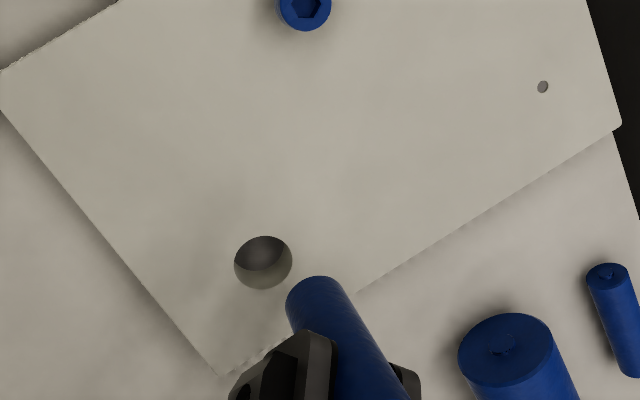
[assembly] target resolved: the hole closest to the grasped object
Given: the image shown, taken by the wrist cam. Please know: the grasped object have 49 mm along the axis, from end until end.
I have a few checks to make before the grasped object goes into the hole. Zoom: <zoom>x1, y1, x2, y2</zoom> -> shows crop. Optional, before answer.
<zoom>180, 130, 450, 400</zoom>
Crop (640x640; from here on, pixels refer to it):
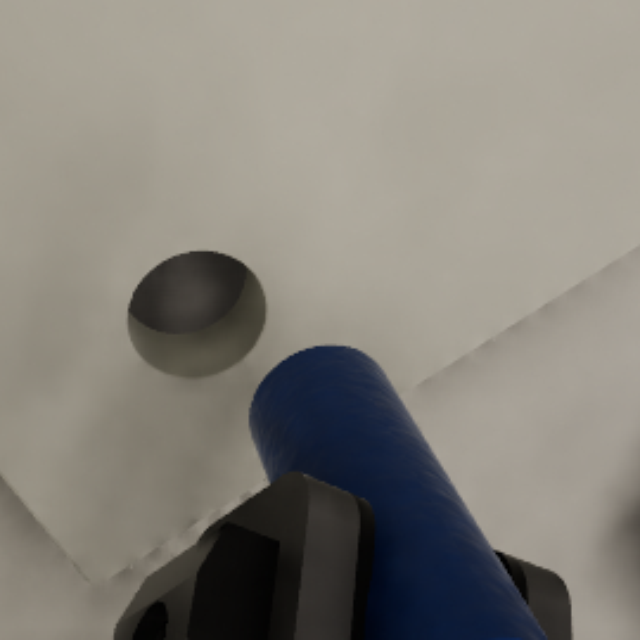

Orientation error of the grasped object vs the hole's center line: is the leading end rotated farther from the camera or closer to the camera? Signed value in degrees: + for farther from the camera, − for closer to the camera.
-1

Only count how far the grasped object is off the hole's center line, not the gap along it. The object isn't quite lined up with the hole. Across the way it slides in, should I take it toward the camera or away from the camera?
toward

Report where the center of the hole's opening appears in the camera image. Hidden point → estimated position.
[197, 316]

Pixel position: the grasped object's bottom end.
[320, 408]

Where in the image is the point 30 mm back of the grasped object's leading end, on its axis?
[405, 579]

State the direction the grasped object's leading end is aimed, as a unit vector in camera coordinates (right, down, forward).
[-0.26, -0.34, 0.91]

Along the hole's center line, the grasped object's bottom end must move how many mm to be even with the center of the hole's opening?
24.0 mm

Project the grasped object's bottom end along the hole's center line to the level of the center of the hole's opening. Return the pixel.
[273, 313]
